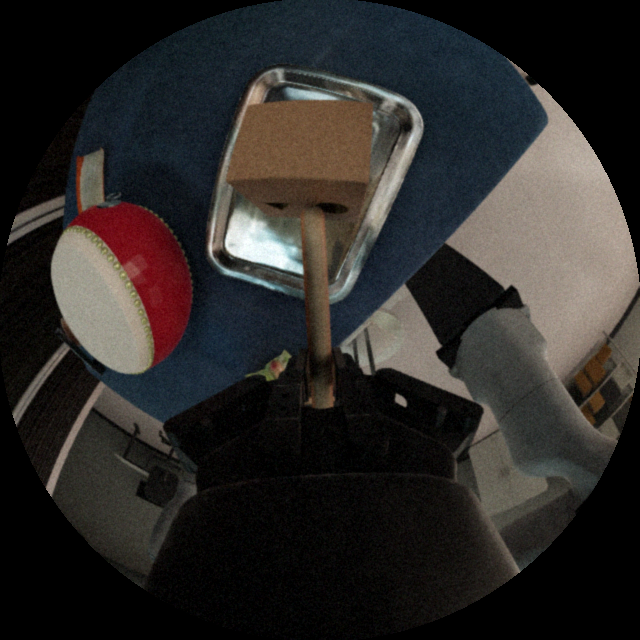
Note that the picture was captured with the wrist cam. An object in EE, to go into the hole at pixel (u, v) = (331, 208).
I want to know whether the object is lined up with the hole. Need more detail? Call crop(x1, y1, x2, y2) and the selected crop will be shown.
crop(260, 170, 370, 280)
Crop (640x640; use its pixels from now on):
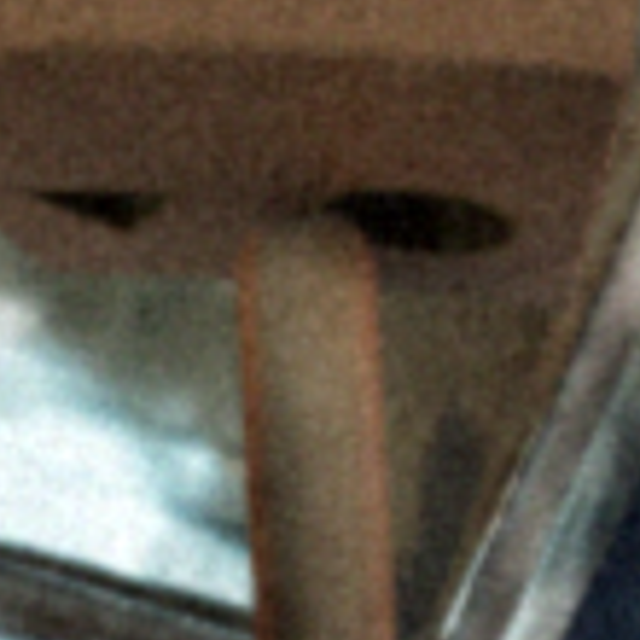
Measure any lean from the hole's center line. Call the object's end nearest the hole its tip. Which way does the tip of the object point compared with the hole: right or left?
Left
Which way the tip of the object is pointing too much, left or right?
It points too much to the left.
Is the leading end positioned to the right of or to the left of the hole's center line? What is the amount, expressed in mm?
13 mm left
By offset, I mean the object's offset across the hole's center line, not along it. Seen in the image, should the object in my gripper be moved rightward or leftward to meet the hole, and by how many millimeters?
Rightward, 13 mm
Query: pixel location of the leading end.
[302, 220]
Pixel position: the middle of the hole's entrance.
[417, 223]
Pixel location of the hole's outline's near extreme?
[425, 192]
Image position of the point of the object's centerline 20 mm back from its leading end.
[311, 386]
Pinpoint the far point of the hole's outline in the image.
[409, 249]
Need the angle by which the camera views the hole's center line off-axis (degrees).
71.1
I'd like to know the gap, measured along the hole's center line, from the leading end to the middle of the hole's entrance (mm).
2
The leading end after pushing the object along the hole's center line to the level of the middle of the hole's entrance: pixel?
[304, 208]
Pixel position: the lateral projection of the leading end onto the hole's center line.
[415, 235]
